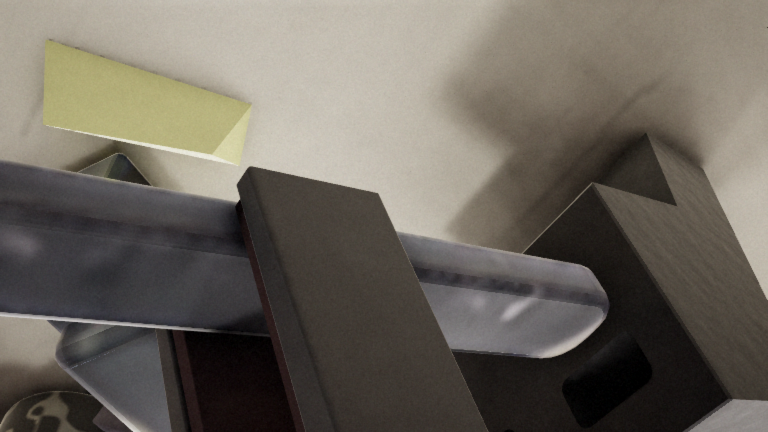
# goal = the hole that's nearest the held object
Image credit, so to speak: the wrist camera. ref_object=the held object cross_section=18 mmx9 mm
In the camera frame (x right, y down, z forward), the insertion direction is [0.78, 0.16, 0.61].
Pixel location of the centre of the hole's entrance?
[605, 380]
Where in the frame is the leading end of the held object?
[584, 315]
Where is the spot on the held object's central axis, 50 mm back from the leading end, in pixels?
[365, 286]
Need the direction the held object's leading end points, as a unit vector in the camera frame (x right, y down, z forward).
[0.78, 0.15, 0.60]
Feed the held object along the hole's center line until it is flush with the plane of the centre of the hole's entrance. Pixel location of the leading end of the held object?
[604, 317]
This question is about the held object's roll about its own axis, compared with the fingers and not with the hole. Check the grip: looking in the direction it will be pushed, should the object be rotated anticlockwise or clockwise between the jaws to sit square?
It should be rotated clockwise between the jaws.
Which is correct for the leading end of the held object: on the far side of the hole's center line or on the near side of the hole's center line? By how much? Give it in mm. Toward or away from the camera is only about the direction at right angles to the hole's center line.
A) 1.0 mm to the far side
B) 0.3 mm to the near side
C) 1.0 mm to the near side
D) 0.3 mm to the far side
A
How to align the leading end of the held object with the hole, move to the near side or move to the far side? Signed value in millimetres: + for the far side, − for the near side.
-1.0
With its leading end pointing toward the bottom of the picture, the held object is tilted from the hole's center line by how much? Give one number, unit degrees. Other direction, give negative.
0
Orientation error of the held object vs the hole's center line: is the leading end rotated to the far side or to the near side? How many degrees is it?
Near side, 1°
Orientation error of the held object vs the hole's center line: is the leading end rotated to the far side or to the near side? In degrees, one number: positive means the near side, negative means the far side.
1
